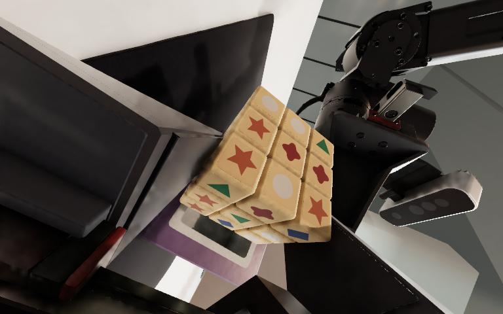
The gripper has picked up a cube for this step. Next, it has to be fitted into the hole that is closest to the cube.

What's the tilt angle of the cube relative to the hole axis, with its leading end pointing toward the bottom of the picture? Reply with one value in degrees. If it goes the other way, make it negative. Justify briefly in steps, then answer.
Leading end at [237, 186]
50 mm back along its center line: [280, 158]
If it were straight, that would be at [288, 173]
The difference has a component of 15.7 px toward the top of the picture
At about 2.02 px/mm, that's 15.7 / 2.02 = 7.8 mm
Its rear end leans asin(7.8 / 50) = 9° that way, so its leading end points toward the bottom of the picture
=> 9
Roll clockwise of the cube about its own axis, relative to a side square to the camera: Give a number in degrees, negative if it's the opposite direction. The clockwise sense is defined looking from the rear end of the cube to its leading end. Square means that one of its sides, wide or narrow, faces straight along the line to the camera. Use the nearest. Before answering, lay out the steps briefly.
Across its leading end, its midline runs from [203, 165] to [267, 205]
Square to the camera, that would run from [216, 153] to [258, 220]
So it's rolled about 29° counterclockwise
=> -29
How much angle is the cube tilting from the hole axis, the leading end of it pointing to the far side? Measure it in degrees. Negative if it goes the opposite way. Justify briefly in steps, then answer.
Leading end at [237, 186]
50 mm back along its center line: [280, 158]
If it were straight, that would be at [288, 173]
The difference has a component of 4.2 px to the near side
At about 1.37 px/mm, that's 4.2 / 1.37 = 3.1 mm
Its rear end leans asin(3.1 / 50) = 4° that way, so its leading end points to the far side
=> 4
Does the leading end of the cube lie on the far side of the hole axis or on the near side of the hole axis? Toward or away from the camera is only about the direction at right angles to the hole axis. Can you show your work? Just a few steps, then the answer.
Leading end at [237, 186], hole at [233, 204]
Gap along the axis ≈ 16.8 mm
Pushed straight in, it lands at [226, 189]
Its miss has a component of 5.3 px to the near side
Scale that way ≈ 1.1 px/mm
Offset = 5.3 / 1.1 = 4.8 mm
=> Near side
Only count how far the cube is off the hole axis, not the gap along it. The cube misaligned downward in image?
No
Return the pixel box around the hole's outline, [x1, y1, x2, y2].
[178, 154, 270, 259]
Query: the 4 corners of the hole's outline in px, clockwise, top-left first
[223, 154], [270, 193], [245, 259], [178, 220]
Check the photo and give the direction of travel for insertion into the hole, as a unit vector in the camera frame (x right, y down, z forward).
[-0.58, 0.27, 0.77]
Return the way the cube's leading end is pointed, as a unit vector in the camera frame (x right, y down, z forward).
[-0.50, 0.41, 0.76]
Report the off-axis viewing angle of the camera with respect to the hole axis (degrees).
30
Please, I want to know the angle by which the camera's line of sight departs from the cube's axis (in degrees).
30
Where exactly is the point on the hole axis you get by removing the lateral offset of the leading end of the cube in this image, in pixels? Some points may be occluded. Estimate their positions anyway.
[245, 203]
